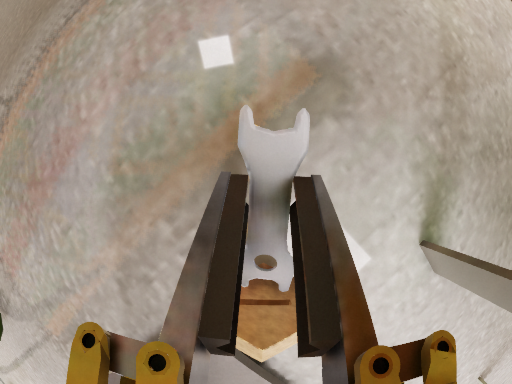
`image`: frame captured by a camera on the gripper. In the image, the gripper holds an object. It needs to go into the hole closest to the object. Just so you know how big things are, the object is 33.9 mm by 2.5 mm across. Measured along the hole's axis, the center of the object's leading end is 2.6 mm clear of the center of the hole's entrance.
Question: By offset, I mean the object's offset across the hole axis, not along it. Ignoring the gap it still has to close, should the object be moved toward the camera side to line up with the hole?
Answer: Yes
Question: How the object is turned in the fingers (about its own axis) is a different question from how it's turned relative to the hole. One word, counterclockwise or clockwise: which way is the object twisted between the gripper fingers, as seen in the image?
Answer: clockwise
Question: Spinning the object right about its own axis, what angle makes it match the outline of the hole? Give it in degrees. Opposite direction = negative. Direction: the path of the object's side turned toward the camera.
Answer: 7
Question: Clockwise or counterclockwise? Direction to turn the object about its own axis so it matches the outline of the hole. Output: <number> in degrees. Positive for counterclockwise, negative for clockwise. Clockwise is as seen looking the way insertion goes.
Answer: 7
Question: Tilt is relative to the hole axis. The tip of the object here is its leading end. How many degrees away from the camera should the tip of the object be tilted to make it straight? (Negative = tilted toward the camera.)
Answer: 8°
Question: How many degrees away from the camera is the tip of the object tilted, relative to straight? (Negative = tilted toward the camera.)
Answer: -8°
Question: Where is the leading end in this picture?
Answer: (263, 288)
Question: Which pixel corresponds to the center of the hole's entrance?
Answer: (263, 302)
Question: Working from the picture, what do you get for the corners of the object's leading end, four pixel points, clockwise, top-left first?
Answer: (241, 284), (286, 290), (286, 292), (241, 287)
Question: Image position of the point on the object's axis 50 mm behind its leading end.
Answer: (268, 224)
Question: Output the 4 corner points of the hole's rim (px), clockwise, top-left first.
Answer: (234, 298), (290, 299), (291, 305), (234, 304)
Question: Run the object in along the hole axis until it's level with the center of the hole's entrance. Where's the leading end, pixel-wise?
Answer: (263, 291)
